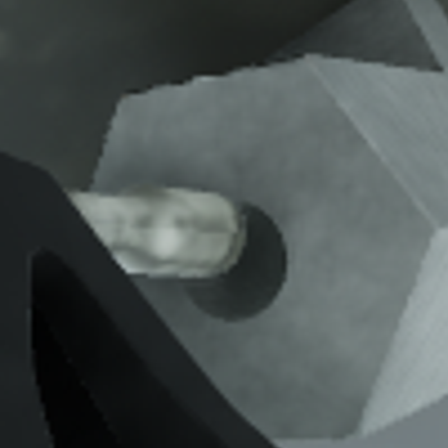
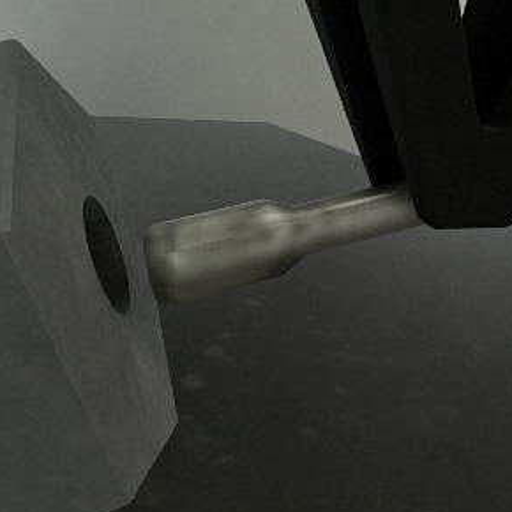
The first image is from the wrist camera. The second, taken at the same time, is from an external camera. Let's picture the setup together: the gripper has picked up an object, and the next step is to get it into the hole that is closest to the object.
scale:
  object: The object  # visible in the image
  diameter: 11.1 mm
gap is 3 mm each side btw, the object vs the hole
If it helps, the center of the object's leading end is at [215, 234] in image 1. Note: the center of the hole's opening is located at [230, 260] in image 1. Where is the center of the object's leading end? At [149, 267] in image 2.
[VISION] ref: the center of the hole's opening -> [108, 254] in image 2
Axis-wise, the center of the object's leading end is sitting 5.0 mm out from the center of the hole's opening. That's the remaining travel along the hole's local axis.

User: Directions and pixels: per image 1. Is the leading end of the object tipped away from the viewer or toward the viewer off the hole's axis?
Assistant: Toward

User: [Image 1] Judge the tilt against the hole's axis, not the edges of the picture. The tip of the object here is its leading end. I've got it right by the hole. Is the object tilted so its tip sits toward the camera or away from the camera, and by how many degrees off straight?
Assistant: Tip toward the camera, 3°

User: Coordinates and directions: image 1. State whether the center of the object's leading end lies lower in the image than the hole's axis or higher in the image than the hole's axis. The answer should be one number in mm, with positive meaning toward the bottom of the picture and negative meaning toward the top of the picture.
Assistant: -3.8

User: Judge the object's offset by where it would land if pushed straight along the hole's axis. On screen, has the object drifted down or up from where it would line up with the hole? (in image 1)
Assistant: Up

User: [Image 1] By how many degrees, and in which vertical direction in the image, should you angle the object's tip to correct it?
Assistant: 6° up

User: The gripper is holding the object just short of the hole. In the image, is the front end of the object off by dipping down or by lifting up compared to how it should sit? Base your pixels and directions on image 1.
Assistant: down

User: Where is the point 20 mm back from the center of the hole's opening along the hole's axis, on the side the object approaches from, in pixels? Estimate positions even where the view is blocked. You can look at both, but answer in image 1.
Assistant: [149, 270]

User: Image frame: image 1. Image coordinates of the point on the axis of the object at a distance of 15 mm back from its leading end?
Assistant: [146, 229]

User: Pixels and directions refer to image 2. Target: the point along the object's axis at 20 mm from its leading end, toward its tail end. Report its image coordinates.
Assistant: [292, 232]

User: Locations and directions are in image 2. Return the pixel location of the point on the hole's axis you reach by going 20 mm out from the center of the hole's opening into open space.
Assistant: [247, 206]

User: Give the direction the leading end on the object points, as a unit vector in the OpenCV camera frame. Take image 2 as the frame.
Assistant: [-0.96, 0.20, -0.20]

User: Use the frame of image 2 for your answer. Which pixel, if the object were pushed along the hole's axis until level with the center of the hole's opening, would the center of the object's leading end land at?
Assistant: [113, 280]

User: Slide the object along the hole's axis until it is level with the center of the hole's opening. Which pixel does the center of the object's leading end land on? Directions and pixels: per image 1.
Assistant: [233, 233]

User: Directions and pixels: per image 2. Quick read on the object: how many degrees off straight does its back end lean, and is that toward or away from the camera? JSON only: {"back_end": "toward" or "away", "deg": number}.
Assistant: {"back_end": "away", "deg": 2}

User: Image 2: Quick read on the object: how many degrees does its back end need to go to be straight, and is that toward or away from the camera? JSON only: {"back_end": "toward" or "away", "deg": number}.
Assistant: {"back_end": "toward", "deg": 2}
